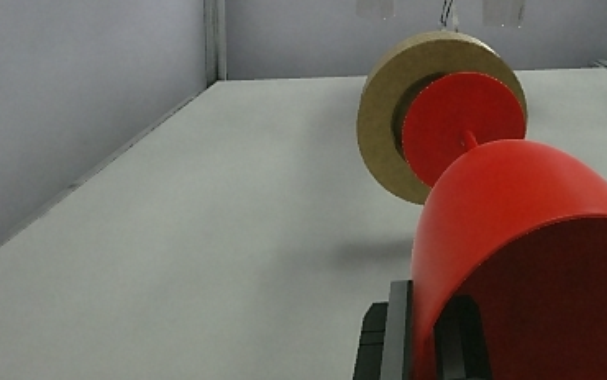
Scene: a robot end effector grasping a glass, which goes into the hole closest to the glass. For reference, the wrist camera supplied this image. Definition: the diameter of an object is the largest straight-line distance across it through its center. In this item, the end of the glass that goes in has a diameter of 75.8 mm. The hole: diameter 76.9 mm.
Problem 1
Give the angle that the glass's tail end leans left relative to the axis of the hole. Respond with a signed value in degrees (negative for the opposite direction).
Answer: -1
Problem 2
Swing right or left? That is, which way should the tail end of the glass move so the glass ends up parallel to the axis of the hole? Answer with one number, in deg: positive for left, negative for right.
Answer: +1
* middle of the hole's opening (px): (445, 124)
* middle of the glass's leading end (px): (465, 133)
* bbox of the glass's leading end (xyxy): [402, 71, 524, 193]
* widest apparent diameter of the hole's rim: 109 px
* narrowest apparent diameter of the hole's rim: 101 px
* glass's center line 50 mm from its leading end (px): (482, 169)
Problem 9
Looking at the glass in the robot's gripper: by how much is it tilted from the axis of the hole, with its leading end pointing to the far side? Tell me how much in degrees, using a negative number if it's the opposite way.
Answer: +1
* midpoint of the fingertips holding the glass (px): (421, 325)
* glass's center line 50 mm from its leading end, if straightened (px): (481, 171)
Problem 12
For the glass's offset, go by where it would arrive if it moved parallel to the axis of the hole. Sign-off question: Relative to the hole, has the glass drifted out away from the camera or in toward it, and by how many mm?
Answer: In toward the camera, 10.3 mm
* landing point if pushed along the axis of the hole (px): (453, 105)
